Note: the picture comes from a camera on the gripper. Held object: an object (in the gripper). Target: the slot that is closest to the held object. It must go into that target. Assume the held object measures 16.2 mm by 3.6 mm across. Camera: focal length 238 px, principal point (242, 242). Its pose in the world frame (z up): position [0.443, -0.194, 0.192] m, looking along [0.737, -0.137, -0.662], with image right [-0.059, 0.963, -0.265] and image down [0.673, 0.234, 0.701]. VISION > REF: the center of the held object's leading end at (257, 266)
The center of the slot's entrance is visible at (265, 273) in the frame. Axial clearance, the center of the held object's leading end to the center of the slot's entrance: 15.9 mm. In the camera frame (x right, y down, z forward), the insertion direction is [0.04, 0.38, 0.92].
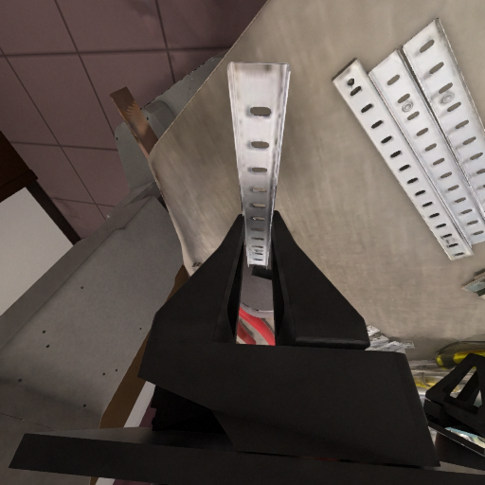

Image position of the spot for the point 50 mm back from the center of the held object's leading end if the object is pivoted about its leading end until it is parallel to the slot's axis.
(259, 244)

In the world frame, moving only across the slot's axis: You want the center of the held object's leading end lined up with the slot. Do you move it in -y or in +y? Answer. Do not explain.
+y

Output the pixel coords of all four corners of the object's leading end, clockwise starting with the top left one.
(248, 263), (267, 265), (267, 269), (248, 267)

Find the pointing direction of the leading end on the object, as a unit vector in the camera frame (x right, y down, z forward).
[0.06, 0.42, 0.91]

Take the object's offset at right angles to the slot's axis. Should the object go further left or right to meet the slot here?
right

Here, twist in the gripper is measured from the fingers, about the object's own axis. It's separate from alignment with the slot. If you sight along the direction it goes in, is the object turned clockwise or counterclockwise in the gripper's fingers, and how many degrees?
Clockwise, 5 degrees

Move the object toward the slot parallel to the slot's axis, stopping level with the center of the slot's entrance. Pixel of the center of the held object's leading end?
(257, 271)

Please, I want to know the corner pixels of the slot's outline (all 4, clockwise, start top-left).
(255, 266), (277, 271), (275, 281), (252, 274)

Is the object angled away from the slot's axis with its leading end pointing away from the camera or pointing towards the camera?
Towards

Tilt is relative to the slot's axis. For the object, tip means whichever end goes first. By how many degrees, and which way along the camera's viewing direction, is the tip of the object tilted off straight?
2° toward the camera

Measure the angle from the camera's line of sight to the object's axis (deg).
19°

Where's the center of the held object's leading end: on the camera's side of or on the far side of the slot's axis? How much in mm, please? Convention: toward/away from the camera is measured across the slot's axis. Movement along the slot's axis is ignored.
Far side, 0.9 mm

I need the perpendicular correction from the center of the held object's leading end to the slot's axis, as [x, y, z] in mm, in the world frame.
[0.0, 7.5, 0.1]

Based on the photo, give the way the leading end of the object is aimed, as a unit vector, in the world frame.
[0.95, 0.03, -0.32]

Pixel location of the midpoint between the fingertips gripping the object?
(258, 219)

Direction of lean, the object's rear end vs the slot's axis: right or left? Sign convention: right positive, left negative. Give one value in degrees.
-1

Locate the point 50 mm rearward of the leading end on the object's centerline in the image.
(257, 241)

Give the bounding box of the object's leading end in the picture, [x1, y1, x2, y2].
[248, 263, 267, 269]

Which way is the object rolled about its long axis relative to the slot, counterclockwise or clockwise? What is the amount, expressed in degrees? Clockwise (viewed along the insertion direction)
Counterclockwise, 8°

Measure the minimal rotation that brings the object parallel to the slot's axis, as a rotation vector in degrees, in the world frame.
[-1, 2, -2]

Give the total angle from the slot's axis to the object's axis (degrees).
3°
